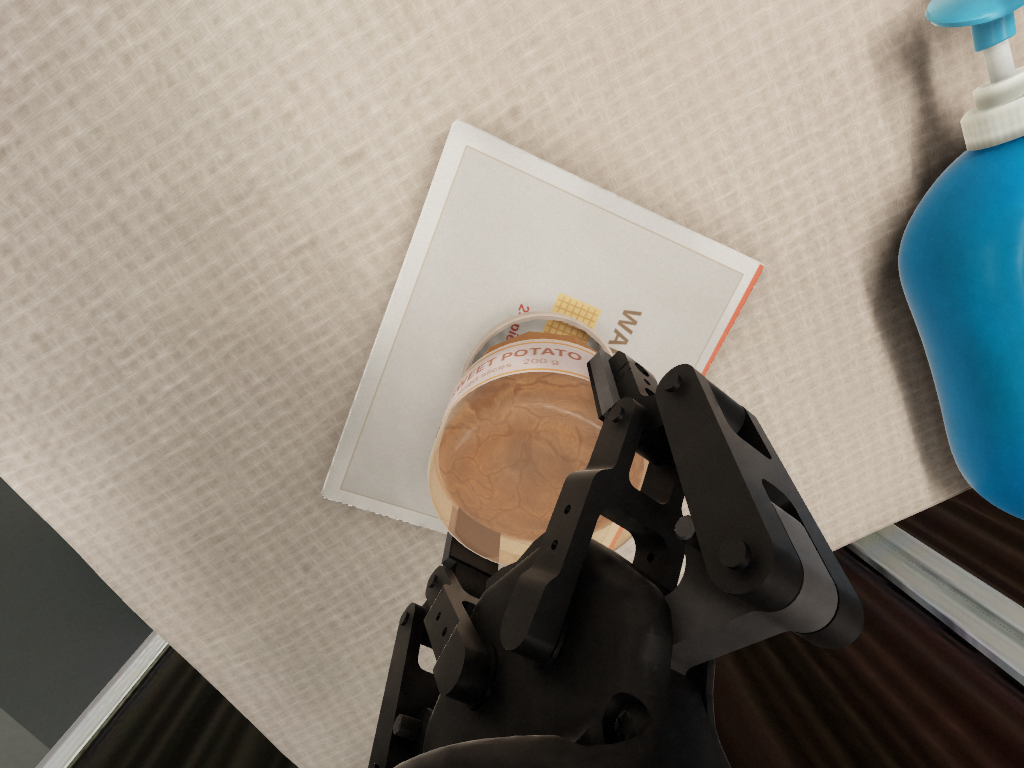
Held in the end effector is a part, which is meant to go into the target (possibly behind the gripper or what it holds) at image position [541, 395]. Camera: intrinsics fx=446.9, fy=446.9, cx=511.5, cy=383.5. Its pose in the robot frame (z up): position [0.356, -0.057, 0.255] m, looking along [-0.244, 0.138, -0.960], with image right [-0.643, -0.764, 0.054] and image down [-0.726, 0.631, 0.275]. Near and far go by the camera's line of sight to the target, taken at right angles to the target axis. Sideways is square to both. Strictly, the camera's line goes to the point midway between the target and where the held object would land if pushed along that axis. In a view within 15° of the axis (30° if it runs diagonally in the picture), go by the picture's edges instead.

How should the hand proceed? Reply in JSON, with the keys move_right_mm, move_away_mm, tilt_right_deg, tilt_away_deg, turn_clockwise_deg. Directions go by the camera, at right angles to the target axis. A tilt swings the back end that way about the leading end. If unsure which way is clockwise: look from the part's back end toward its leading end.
{"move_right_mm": 1.0, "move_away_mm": 0.3, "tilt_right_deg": 12, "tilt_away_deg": -10, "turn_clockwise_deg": 0}
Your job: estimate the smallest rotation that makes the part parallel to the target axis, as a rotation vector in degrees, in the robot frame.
[15, 5, 0]
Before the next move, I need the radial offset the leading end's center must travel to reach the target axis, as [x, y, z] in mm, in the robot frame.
[-0.6, -0.8, 0.0]
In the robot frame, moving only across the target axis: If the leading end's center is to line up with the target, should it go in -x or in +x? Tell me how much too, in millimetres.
-x, 0.6 mm
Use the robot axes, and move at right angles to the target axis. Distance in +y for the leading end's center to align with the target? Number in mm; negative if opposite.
-0.8
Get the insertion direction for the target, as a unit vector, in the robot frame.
[0.00, 0.00, -1.00]
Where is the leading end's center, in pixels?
[542, 405]
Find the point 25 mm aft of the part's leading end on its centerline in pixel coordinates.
[540, 436]
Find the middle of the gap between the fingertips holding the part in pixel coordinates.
[539, 434]
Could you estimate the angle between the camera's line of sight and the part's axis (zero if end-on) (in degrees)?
32.5°
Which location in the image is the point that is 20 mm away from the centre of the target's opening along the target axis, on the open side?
[546, 408]
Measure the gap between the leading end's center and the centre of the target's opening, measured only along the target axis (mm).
14.0 mm
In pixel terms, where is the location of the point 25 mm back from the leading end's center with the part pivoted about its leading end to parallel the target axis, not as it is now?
[549, 424]
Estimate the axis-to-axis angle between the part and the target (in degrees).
16.0°
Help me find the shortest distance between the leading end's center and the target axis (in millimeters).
1.0 mm
